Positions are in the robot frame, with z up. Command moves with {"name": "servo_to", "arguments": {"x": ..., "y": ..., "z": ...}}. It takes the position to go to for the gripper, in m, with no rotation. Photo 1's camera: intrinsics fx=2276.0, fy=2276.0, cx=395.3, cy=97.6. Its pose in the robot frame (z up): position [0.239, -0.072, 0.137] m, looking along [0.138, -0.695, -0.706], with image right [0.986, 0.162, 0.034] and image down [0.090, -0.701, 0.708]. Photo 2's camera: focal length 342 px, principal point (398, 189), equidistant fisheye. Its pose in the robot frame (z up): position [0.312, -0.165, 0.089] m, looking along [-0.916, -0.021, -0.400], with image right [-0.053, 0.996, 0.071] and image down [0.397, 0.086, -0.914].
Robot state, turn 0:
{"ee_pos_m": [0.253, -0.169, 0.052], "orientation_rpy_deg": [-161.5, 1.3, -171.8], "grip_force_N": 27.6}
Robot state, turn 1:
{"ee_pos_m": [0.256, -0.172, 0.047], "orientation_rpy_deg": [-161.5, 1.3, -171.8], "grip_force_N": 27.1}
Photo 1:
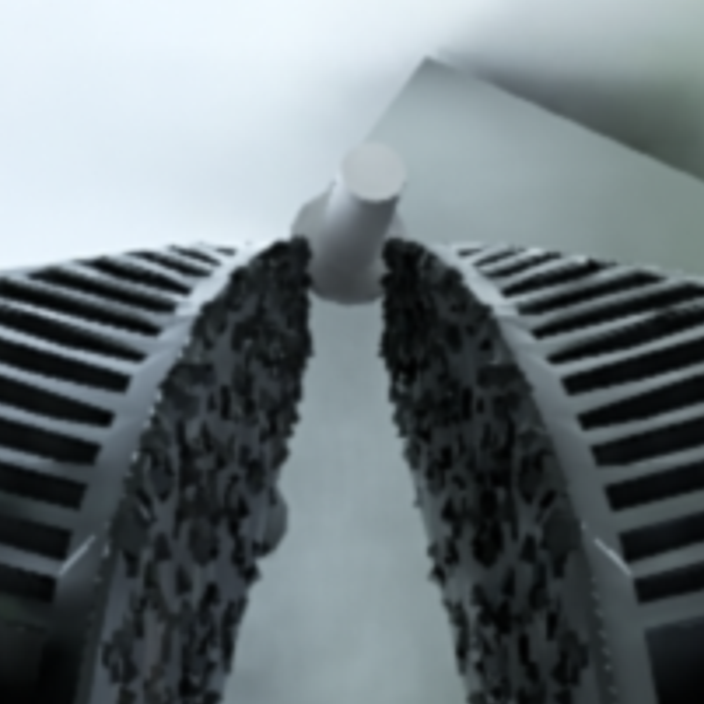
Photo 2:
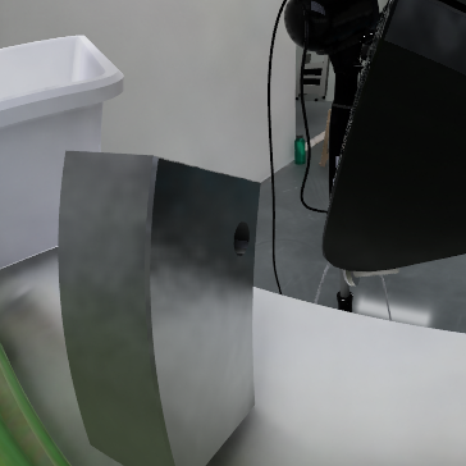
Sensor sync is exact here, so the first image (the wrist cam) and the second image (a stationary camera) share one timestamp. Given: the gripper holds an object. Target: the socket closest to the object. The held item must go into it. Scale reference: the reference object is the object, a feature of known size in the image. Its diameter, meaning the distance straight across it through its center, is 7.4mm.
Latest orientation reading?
[-161.5, 1.3, -171.8]
